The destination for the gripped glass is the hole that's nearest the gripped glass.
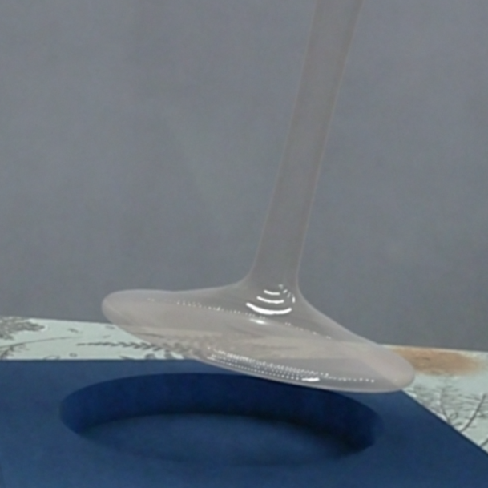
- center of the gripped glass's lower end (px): (257,344)
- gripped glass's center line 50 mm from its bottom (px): (312,116)
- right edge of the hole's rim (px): (384,423)
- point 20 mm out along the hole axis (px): (227,323)
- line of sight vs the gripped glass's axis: 79.5°
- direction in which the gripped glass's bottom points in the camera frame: [-0.23, 0.95, 0.22]
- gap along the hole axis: 14.6 mm
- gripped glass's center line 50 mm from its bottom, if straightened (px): (272,110)
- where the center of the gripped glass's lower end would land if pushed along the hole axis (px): (253,408)
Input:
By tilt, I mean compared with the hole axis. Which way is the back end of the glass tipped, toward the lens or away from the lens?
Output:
Away from the lens
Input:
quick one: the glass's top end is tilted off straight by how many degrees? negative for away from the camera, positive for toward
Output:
-2.2°
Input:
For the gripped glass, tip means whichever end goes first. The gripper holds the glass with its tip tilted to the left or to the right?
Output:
The tip is tilted to the left.
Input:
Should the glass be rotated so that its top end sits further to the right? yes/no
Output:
no
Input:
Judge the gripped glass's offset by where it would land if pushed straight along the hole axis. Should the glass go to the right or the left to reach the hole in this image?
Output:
The left
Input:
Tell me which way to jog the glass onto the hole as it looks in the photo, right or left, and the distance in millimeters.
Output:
Left, 6.8 millimeters
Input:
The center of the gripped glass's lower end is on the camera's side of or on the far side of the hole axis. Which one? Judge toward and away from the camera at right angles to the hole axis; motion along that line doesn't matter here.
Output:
far side
